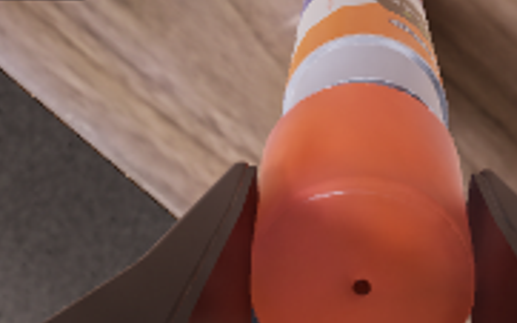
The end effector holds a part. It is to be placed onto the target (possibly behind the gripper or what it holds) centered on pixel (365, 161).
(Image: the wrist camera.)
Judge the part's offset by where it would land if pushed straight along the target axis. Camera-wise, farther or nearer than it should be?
Nearer
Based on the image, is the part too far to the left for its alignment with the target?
Yes
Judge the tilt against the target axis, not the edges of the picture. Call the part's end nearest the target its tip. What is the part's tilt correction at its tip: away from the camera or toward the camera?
The tip needs 8° away from the camera.
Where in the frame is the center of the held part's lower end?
(360, 174)
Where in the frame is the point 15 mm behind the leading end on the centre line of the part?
(361, 238)
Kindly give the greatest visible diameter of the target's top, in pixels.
171
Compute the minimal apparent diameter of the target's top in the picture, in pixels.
164
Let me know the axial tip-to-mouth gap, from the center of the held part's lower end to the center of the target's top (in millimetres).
9.3
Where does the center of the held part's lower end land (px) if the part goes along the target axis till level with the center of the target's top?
(359, 149)
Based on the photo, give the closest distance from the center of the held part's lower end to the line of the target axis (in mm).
2.0
